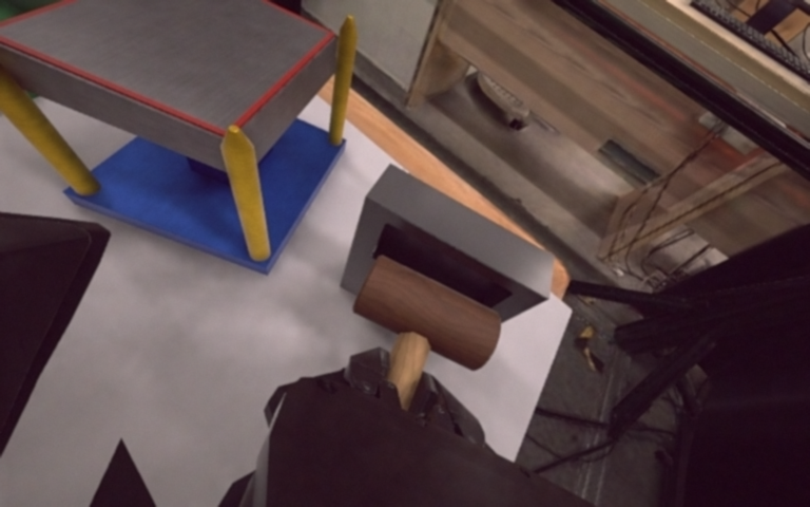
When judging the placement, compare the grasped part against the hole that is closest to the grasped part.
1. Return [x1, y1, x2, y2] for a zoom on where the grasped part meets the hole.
[300, 180, 580, 460]
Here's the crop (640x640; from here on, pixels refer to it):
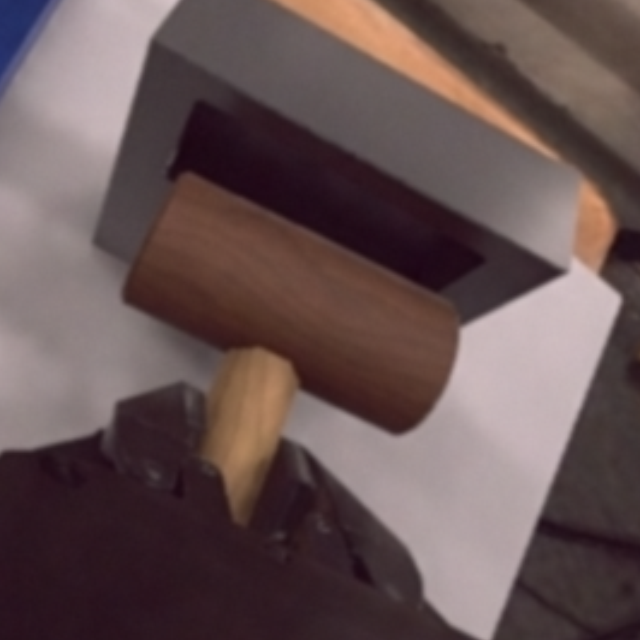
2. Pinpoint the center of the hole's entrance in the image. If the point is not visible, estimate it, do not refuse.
[312, 214]
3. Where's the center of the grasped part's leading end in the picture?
[312, 240]
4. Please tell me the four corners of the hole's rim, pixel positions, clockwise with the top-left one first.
[196, 96], [490, 259], [406, 311], [162, 177]
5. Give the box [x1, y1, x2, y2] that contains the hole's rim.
[162, 96, 490, 311]
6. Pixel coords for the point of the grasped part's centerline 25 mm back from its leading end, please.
[277, 327]
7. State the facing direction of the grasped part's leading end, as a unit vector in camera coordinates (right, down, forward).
[0.39, -0.81, 0.44]
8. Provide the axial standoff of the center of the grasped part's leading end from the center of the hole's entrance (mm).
4.7
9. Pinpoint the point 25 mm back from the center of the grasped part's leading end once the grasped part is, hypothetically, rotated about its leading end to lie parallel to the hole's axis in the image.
[279, 322]
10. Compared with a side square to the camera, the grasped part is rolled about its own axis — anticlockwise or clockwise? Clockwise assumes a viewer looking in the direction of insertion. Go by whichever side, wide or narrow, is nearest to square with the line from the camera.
Clockwise
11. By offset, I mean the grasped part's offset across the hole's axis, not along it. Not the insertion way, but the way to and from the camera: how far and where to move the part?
4.1 mm closer to the camera
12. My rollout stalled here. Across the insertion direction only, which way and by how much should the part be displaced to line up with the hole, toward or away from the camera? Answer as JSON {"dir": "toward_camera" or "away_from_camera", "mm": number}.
{"dir": "toward_camera", "mm": 4.1}
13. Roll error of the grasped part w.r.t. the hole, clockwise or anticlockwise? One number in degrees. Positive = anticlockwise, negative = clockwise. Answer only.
2
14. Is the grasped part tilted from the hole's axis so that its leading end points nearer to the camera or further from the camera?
Nearer
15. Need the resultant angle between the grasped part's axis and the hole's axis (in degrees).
9
